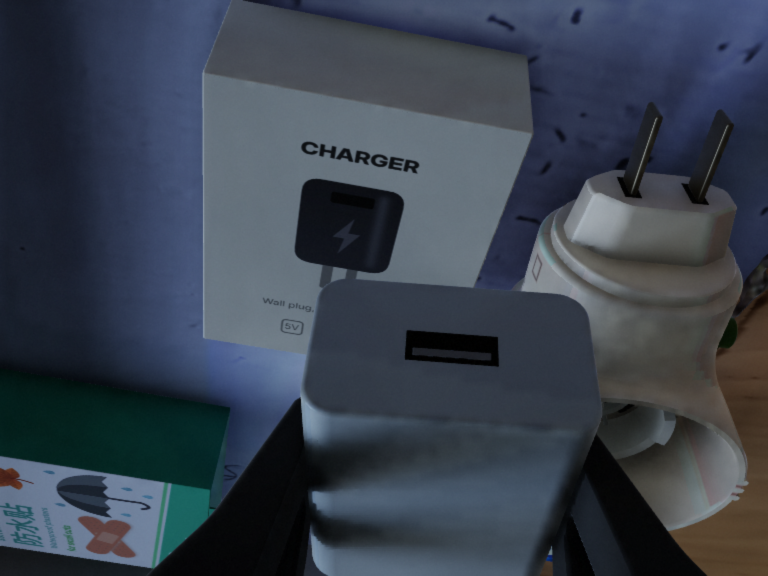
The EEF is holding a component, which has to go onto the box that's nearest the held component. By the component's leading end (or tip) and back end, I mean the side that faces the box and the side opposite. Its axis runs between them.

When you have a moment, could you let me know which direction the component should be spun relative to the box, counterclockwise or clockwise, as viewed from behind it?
Clockwise

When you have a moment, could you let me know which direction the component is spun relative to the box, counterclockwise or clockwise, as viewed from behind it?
Counterclockwise

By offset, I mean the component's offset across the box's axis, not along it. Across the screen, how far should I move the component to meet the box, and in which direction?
19.8 mm to the left

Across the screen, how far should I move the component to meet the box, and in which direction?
19.8 mm to the left

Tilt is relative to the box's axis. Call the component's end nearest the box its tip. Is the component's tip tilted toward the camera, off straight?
No.

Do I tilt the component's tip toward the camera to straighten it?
Yes.

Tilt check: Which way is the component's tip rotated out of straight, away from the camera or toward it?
The tip is rotated 2.6° away from the camera.

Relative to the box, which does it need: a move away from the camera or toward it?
away
